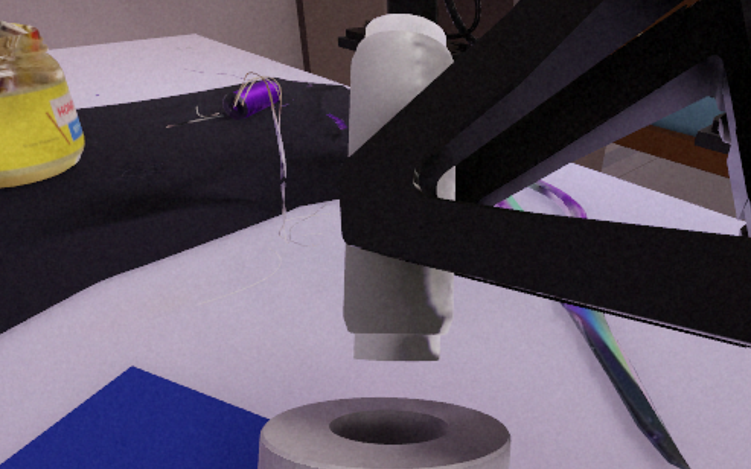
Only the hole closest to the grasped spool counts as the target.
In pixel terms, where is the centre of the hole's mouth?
(390, 425)
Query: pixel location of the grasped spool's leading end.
(397, 359)
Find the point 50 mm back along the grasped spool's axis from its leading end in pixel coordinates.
(404, 77)
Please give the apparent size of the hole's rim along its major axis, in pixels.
121 px
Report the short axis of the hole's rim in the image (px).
34 px
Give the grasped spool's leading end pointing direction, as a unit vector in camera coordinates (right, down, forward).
[-0.01, 0.99, -0.10]
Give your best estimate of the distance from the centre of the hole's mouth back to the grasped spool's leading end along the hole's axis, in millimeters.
11 mm
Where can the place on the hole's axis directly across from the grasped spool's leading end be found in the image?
(394, 359)
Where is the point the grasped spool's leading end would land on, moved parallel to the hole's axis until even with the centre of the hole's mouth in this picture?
(392, 426)
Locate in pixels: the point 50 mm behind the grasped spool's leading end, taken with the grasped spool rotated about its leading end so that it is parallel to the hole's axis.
(415, 65)
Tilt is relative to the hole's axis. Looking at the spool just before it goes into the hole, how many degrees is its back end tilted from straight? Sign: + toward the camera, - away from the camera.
-6°
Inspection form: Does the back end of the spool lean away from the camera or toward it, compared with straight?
The back end leans 6° away from the camera.
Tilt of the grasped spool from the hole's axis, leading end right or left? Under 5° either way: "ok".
ok
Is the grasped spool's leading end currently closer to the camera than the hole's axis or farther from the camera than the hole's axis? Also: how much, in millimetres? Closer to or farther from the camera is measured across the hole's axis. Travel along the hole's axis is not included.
0 mm
